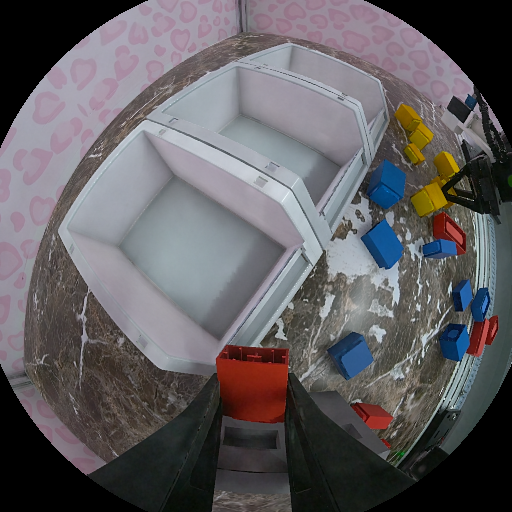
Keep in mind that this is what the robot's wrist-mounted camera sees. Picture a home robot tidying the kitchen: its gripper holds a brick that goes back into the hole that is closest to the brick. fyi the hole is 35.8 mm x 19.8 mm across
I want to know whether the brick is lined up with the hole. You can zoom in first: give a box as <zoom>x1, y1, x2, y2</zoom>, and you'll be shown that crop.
<zoom>140, 302, 350, 512</zoom>
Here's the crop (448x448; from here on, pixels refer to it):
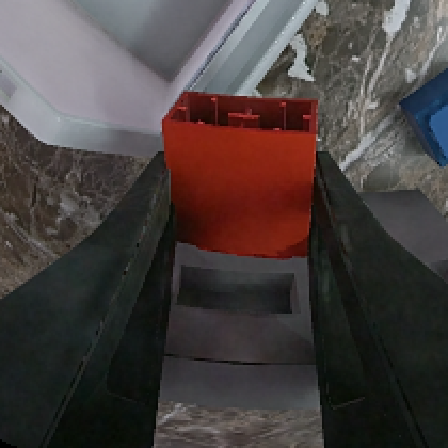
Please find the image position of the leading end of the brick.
(246, 242)
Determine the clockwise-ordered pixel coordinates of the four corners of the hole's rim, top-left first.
(180, 264), (294, 273), (300, 313), (170, 304)
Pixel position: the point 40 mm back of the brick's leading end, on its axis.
(243, 123)
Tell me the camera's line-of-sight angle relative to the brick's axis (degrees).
42 deg
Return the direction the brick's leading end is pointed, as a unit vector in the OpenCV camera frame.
[0.01, 1.00, 0.00]
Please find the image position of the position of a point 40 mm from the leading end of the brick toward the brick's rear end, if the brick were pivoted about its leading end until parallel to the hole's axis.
(262, 110)
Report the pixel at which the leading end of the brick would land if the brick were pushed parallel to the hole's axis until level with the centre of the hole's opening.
(237, 302)
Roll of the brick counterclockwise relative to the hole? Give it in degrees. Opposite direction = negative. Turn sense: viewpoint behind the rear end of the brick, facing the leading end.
-10
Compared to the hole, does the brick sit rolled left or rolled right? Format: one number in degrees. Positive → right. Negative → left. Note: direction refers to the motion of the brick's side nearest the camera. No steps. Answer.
-10
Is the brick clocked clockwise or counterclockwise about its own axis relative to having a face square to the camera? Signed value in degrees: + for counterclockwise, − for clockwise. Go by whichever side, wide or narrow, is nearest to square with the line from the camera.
-11
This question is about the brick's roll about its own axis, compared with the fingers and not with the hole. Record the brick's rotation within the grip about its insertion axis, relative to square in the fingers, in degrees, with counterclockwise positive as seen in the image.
-10°
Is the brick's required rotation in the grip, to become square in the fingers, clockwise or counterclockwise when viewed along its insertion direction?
Counterclockwise
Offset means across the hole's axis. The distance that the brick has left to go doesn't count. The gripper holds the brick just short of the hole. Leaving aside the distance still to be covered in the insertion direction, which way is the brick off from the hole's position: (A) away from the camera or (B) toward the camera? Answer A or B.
B
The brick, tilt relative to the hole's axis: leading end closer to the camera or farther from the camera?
farther
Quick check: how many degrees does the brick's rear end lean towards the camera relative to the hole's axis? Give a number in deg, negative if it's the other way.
+11
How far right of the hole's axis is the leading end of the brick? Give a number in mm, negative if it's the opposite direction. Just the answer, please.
+1
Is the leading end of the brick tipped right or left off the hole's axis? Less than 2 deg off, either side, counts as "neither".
right
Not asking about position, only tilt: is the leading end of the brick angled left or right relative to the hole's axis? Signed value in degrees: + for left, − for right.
-5
